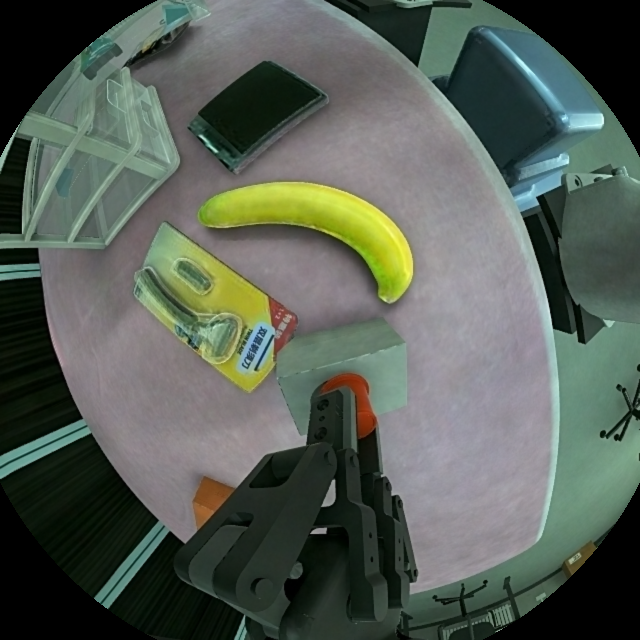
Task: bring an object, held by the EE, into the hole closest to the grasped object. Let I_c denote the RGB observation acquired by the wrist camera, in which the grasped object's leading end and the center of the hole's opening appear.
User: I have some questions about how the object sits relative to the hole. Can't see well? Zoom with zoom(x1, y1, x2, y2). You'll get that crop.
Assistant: zoom(290, 340, 400, 450)
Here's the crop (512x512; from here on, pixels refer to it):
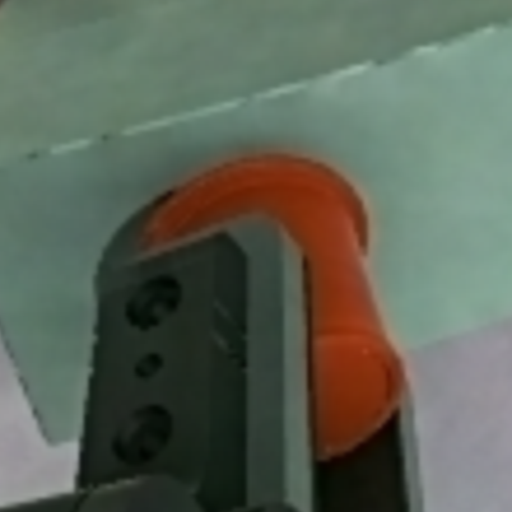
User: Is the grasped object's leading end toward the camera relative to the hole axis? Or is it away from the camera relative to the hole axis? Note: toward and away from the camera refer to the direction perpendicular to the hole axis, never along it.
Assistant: Toward
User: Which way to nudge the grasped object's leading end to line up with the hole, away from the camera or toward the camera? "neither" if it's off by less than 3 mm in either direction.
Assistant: Away
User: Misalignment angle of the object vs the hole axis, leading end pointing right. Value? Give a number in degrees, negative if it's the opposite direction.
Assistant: -1.6
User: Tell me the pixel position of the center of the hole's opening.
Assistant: (220, 277)
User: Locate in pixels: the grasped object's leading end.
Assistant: (251, 249)
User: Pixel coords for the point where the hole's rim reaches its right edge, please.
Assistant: (340, 235)
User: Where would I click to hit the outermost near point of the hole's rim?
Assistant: (188, 184)
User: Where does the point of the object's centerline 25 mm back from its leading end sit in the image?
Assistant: (306, 383)
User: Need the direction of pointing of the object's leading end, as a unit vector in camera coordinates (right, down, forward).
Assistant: [-0.17, -0.38, 0.91]
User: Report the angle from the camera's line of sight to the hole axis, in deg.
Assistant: 43.1°
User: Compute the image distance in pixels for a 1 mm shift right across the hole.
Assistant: 7.4
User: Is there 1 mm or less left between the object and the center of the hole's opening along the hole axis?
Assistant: No
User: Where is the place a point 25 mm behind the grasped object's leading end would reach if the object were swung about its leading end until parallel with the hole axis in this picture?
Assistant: (300, 385)
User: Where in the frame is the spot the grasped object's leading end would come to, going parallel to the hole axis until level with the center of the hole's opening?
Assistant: (246, 233)
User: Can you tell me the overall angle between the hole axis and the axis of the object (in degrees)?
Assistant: 1.6°
